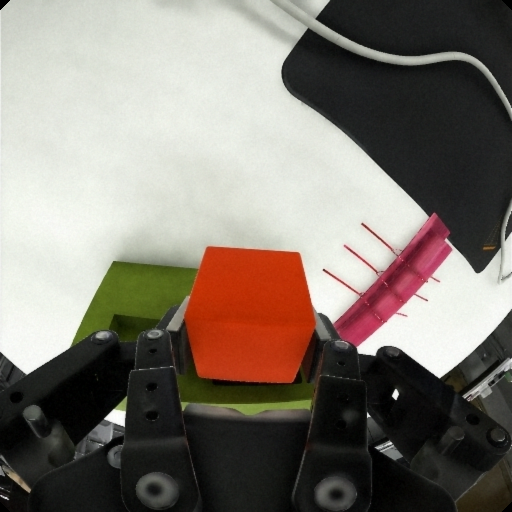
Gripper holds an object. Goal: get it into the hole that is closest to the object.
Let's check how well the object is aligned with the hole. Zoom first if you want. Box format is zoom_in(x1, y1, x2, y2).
zoom_in(180, 250, 360, 430)
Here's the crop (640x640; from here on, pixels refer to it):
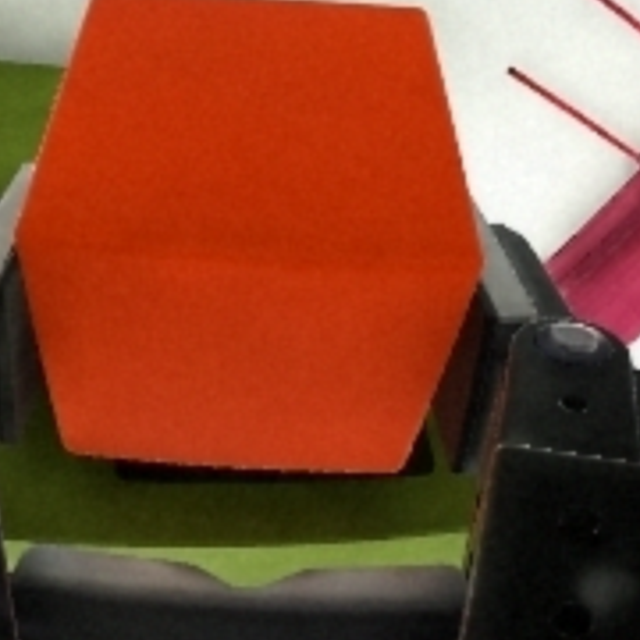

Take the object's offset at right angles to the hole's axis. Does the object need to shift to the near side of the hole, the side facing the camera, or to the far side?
far

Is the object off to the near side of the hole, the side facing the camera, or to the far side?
near

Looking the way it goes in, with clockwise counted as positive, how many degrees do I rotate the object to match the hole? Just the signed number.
-6.9

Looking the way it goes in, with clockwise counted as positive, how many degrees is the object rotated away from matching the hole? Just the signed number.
+6.9

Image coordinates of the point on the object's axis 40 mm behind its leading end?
(253, 156)

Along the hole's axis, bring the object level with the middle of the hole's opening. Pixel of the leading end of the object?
(232, 361)

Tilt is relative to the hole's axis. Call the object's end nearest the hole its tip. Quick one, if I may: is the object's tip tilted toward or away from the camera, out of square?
Away

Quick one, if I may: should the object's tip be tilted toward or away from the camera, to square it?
Toward

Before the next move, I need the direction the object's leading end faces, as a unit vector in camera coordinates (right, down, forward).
[-0.07, 0.83, 0.56]

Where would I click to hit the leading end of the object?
(239, 335)

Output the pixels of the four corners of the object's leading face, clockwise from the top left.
(108, 214), (380, 231), (403, 475), (61, 456)

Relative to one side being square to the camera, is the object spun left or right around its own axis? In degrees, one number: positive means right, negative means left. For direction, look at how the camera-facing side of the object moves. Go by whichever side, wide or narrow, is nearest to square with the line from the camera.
1.3

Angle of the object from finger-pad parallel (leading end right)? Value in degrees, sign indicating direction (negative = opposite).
-0.3

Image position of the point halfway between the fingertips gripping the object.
(246, 231)

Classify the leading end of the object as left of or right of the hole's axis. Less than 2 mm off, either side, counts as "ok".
Left

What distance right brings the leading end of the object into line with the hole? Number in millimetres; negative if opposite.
4.8

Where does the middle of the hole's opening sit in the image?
(265, 349)

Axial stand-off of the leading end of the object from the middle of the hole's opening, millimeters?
7.5 mm

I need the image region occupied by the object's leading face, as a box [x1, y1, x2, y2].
[61, 214, 403, 475]

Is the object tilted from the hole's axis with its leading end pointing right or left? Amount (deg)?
Right, 5.7°

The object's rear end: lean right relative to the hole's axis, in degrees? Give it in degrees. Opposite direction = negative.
-5.7

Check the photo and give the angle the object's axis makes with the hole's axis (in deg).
6.0°
